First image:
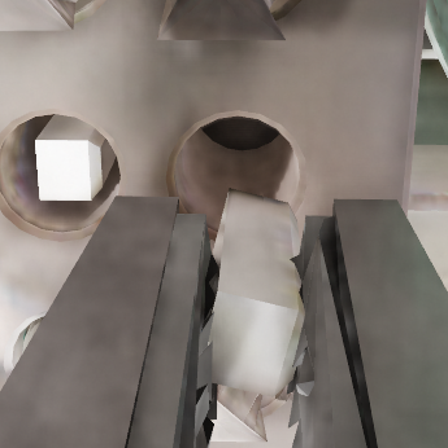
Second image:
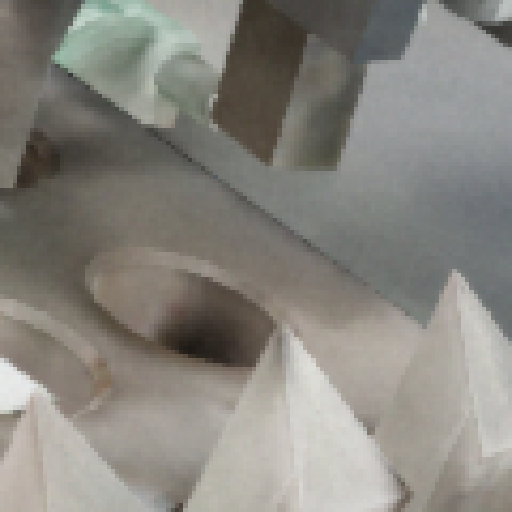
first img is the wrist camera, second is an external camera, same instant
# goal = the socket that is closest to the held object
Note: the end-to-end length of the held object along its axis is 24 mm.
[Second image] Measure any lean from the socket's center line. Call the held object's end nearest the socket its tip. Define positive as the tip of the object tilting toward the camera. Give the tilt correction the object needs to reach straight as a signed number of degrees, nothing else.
-2
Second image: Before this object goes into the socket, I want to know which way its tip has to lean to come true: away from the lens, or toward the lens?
Away from the lens
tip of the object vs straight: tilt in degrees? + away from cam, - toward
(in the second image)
-2°
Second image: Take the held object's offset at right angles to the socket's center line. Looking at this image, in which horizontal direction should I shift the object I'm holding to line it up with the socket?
To the left.
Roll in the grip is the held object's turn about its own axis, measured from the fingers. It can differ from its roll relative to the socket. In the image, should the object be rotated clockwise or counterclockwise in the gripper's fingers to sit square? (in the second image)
counterclockwise
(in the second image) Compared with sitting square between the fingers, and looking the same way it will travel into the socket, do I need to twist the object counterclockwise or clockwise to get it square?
counterclockwise
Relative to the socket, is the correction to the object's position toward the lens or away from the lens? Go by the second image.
Toward the lens
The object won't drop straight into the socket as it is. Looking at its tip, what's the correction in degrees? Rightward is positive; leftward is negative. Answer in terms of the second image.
-3°
